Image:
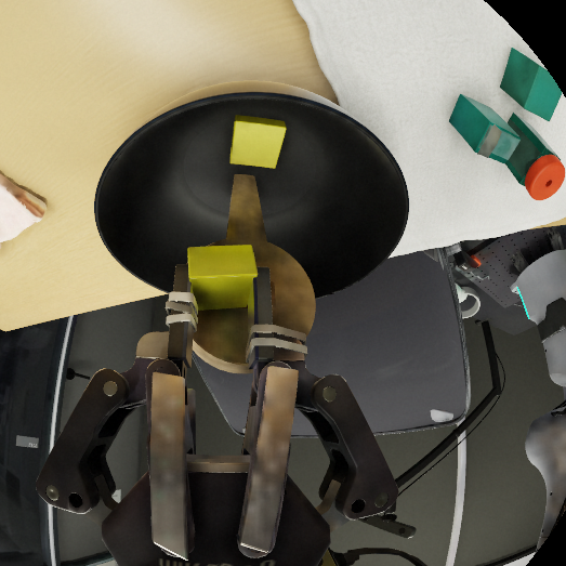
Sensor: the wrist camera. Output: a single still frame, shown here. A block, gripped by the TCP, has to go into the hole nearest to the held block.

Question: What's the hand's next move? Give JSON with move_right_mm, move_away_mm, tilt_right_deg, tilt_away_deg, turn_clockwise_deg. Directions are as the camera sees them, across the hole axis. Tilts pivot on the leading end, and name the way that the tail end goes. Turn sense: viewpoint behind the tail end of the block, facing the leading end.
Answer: {"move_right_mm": 14.5, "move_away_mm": 6.1, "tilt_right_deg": 1, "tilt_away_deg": -2, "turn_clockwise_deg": 7}
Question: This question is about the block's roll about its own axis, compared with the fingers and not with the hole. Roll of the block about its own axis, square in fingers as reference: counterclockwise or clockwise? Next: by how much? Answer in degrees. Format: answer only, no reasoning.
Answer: 7° counterclockwise
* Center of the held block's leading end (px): [217, 295]
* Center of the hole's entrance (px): [248, 294]
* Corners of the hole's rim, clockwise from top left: [221, 278], [274, 281], [276, 309], [220, 307]
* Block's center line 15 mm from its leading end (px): [219, 279]
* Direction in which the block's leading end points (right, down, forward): [-0.07, 0.44, 0.90]
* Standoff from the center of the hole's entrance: 2 mm
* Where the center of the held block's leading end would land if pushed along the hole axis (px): [217, 297]
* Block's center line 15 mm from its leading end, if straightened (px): [219, 280]
